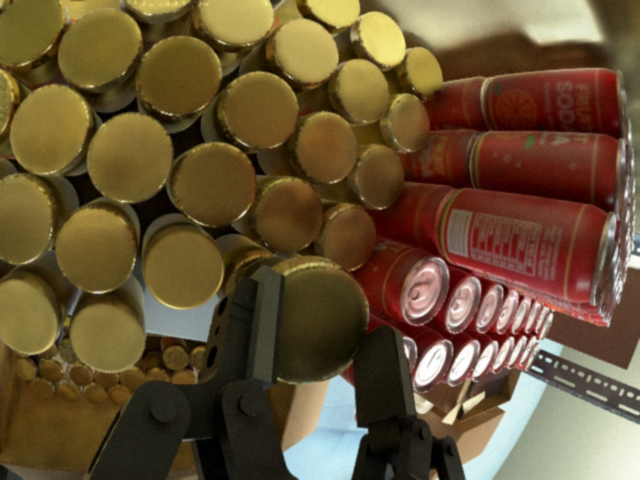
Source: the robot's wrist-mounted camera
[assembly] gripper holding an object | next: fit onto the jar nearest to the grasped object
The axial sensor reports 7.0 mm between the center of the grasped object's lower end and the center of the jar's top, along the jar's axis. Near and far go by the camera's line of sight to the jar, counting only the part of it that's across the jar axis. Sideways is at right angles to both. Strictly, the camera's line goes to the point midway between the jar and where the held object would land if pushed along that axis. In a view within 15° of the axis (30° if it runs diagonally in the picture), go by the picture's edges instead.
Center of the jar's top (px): [329, 343]
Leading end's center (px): [303, 318]
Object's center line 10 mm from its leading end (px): [313, 328]
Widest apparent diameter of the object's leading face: 127 px
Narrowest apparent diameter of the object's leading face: 109 px
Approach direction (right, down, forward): [-0.51, -0.19, 0.84]
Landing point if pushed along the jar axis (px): [295, 311]
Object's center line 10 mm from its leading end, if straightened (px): [315, 329]

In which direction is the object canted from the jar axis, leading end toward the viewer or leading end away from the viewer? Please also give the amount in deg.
Away, 6°

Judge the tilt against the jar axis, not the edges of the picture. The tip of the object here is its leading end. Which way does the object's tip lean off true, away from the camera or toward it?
Away

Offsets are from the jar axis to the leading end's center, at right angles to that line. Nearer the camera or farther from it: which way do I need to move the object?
Farther from it.

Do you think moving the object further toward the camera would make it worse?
Yes

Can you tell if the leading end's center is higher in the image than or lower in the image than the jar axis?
Higher
